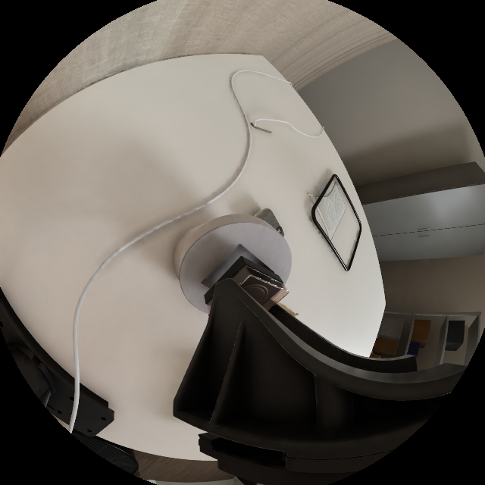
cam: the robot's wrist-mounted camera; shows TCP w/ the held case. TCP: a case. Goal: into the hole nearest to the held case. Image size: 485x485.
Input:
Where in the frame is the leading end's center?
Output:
[242, 285]
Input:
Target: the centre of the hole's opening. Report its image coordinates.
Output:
[239, 278]
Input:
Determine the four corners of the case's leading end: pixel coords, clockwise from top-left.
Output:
[240, 254], [279, 275], [244, 307], [203, 295]
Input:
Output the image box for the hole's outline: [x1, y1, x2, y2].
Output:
[200, 243, 275, 305]
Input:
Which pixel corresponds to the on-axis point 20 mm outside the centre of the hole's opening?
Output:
[246, 295]
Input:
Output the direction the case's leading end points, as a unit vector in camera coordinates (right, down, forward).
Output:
[-0.30, -0.55, 0.78]
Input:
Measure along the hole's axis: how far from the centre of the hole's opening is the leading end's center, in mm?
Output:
11 mm
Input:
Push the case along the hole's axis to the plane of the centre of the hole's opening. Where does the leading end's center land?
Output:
[239, 276]
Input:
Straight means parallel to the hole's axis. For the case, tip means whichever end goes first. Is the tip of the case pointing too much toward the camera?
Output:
Yes
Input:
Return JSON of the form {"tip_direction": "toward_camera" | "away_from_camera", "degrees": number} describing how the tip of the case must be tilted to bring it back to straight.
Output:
{"tip_direction": "away_from_camera", "degrees": 9}
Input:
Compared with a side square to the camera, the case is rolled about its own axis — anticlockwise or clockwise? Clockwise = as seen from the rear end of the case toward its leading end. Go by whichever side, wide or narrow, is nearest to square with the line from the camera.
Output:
anticlockwise
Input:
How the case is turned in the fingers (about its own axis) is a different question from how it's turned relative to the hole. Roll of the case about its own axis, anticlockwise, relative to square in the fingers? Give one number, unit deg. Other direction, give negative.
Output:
6
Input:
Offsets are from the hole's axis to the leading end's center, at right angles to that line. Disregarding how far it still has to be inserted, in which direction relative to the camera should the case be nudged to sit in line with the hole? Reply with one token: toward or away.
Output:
away
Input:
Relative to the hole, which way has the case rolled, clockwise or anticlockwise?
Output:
anticlockwise
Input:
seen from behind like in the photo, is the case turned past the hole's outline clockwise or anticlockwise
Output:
anticlockwise
